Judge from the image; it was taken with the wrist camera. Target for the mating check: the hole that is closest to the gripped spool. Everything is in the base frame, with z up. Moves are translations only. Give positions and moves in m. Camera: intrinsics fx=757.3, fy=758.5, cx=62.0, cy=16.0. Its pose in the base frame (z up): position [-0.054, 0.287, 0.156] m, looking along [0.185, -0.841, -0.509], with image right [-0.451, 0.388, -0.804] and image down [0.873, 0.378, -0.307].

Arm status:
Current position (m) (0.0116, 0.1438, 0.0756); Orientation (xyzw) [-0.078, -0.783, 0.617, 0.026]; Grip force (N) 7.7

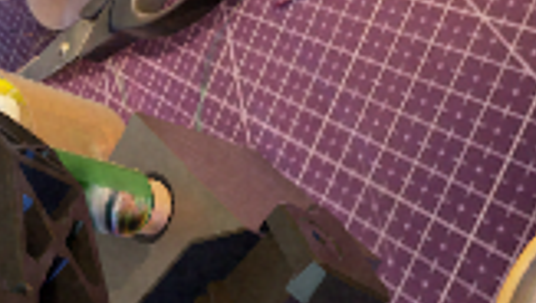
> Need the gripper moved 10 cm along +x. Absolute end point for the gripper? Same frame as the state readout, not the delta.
(0.1116, 0.1438, 0.0756)
